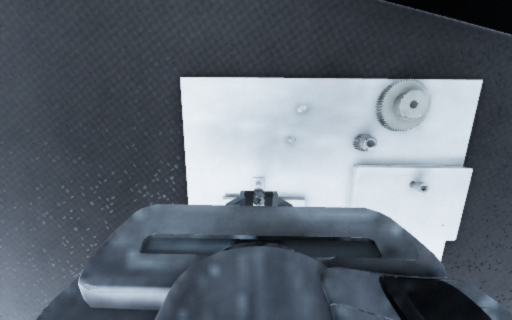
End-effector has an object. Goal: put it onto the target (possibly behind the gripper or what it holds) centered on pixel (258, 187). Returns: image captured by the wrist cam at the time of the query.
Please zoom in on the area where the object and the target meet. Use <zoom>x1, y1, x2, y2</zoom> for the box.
<zoom>210, 160, 310, 260</zoom>
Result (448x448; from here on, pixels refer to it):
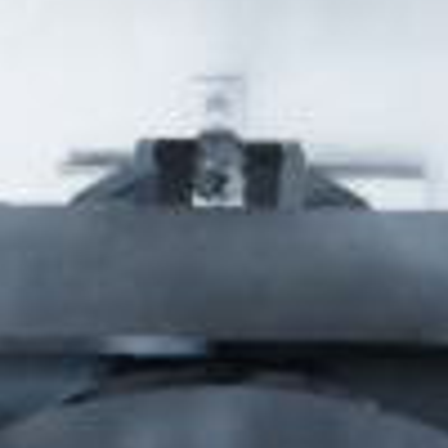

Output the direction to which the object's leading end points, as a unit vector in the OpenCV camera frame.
[0.02, -0.43, 0.90]

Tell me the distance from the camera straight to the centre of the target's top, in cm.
22.5 cm

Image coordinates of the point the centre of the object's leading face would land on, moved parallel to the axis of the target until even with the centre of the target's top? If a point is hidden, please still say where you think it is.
(217, 124)

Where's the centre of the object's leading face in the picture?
(218, 148)

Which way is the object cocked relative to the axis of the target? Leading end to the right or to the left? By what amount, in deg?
Right, 1°

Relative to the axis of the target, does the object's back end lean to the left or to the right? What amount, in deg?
Left, 1°

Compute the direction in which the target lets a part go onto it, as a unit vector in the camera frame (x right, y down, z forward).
[0.00, -0.18, 0.98]

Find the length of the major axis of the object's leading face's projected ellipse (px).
55 px

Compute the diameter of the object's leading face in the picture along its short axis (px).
45 px

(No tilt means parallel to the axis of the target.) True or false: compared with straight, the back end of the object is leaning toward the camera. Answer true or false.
false

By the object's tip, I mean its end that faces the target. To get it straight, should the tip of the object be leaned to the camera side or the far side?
Lean it 15° to the far side.
